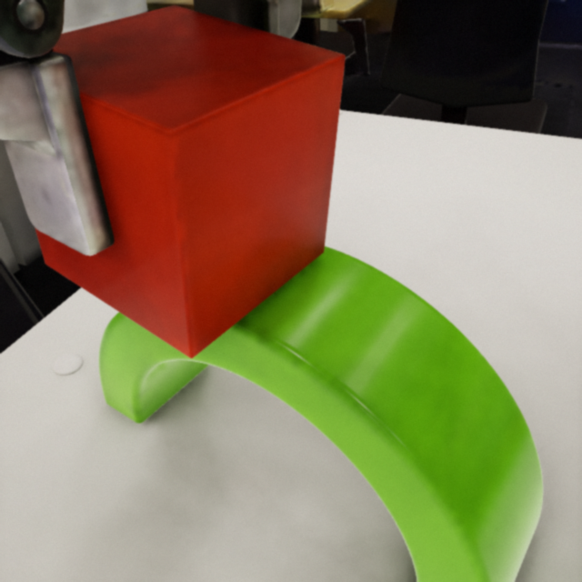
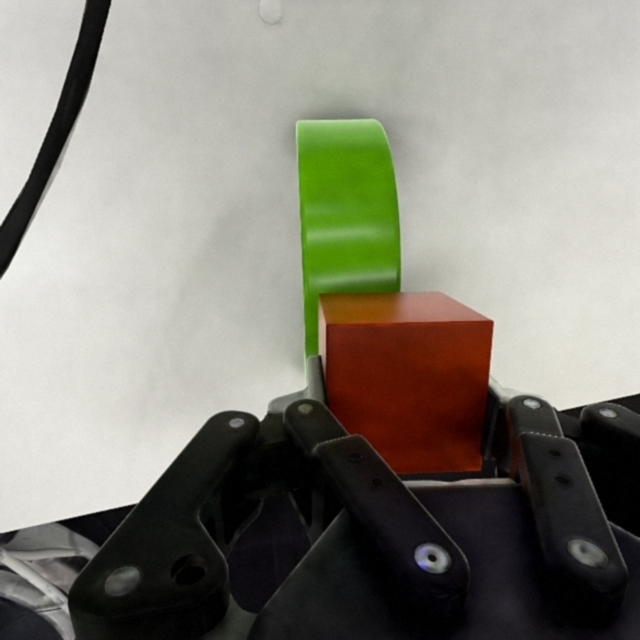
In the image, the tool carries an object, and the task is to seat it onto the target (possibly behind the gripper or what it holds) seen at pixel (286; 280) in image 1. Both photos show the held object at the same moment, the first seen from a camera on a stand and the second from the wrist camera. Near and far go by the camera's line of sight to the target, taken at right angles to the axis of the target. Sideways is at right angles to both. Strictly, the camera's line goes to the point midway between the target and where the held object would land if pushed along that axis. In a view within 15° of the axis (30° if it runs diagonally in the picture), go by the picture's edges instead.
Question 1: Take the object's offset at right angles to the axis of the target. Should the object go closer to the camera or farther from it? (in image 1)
Closer

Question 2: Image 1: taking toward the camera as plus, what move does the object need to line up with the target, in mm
+8.3 mm

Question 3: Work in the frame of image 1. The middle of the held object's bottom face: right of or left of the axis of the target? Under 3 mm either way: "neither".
left

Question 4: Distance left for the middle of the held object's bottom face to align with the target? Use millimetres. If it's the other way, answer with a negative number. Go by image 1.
-23.8

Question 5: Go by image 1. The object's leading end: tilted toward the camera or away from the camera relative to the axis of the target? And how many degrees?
away, 4 degrees

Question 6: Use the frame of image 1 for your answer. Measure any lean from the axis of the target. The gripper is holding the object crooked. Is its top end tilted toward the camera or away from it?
toward

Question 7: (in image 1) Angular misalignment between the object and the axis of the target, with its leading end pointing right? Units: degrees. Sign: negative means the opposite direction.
-5

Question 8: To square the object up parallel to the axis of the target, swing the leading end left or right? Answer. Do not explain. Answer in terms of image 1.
right
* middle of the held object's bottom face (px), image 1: (190, 258)
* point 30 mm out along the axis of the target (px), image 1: (280, 171)
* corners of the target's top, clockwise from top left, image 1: (196, 306), (292, 232), (367, 257), (278, 342)
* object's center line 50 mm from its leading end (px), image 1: (175, 60)
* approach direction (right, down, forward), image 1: [0.04, 0.80, 0.60]
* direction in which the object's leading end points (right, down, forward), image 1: [-0.06, 0.76, 0.65]
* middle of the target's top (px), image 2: (352, 296)
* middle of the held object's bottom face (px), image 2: (378, 350)
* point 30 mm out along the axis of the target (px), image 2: (363, 321)
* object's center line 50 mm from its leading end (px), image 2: (406, 398)
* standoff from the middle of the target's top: 4.4 mm
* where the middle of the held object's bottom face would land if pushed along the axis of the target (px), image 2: (376, 346)
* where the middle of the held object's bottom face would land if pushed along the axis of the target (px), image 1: (192, 272)
